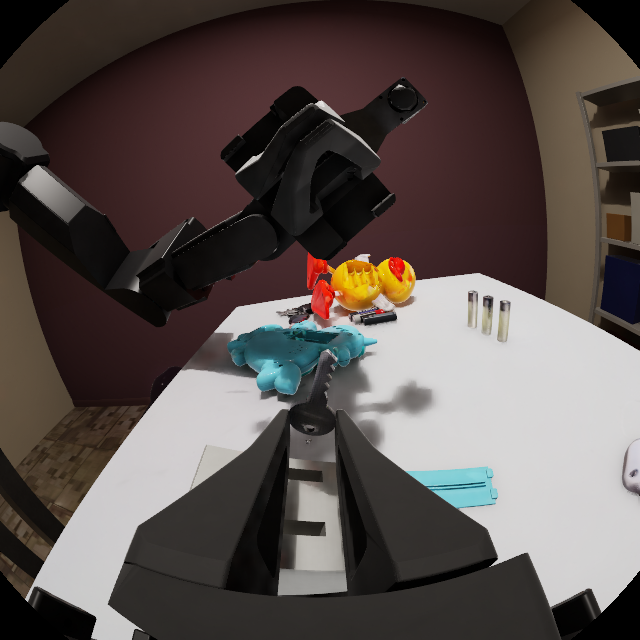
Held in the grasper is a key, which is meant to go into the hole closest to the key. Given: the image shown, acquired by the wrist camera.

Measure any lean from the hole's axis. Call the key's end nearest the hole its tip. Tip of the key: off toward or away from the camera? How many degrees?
Away, 6°
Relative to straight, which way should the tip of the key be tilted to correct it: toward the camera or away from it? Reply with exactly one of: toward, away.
toward
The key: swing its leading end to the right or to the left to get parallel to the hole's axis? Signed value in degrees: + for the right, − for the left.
1
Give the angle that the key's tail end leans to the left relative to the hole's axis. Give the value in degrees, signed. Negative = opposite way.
-1
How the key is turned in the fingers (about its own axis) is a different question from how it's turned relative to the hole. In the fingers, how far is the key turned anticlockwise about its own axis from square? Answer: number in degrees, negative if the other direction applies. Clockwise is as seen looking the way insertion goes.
-9
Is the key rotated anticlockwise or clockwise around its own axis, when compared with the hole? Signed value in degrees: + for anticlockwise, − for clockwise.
-9
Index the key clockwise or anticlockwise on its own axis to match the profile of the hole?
Anticlockwise
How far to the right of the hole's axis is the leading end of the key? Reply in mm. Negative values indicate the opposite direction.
0.6
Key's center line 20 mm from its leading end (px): [316, 399]
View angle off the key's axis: 40 deg
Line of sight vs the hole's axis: 37 deg
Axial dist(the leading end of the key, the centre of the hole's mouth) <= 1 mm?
No
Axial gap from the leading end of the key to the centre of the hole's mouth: 30.1 mm
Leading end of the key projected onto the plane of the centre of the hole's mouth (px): [298, 474]
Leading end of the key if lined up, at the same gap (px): [306, 432]
